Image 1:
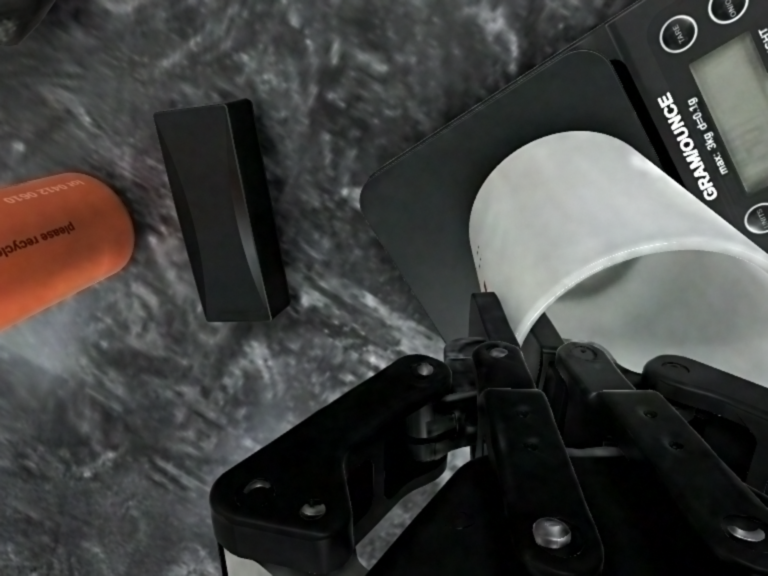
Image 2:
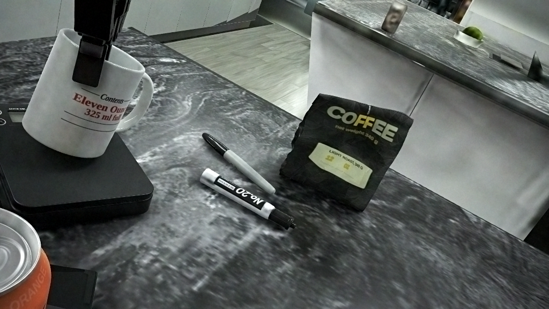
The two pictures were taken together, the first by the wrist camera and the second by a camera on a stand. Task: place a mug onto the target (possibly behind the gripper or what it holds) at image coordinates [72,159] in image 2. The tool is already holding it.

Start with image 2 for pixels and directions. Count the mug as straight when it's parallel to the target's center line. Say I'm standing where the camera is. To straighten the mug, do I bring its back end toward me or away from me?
Toward
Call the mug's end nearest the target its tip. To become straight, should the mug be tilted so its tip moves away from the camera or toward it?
It should be tilted so its tip moves away from the camera.
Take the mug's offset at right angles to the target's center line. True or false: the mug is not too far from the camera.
False
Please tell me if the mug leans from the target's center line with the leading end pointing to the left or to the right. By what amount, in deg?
left, 12 deg
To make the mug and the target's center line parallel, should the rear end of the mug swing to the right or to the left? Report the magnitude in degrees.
left, 12 deg
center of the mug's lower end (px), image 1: [560, 221]
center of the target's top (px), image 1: [527, 240]
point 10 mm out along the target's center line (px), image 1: [527, 246]
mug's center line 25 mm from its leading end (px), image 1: [577, 248]
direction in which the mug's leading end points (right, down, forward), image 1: [0.02, -0.54, 0.84]
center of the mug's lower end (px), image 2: [64, 136]
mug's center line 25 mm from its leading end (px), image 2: [74, 115]
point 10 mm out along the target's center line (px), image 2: [74, 150]
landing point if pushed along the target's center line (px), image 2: [62, 149]
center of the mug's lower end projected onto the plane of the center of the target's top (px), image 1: [558, 213]
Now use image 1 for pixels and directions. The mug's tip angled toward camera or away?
toward
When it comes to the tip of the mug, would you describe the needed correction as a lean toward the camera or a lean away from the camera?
Away
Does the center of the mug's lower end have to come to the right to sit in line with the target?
no
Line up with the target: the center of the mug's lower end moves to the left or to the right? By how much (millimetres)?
left, 15.5 mm
